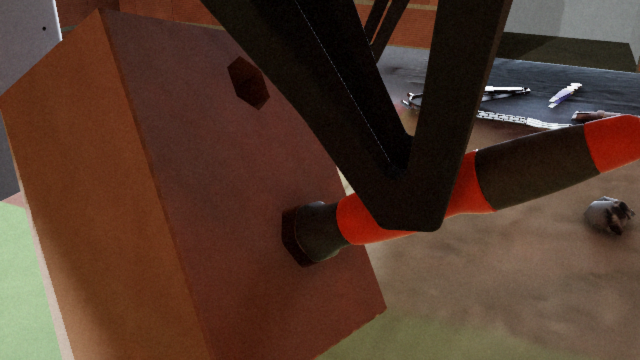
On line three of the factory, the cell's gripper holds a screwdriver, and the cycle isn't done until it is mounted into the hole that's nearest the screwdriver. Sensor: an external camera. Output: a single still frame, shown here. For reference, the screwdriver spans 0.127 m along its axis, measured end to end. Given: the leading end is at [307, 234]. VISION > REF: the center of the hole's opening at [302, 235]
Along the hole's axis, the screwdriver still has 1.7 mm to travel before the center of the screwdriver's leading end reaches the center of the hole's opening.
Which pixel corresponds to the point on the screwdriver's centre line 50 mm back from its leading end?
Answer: [474, 183]
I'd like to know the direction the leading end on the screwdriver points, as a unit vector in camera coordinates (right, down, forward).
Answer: [-0.77, 0.28, 0.56]
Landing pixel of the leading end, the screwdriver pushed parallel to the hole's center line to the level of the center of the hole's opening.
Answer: [303, 235]
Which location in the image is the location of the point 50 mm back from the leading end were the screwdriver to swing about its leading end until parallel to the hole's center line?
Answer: [472, 173]
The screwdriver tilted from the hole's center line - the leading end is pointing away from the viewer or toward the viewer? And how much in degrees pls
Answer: Away, 1°
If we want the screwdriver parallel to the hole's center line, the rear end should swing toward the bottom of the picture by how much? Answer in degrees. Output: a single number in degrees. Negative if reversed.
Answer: -3
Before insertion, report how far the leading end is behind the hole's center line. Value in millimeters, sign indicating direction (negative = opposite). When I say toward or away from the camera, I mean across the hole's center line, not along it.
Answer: +0.2
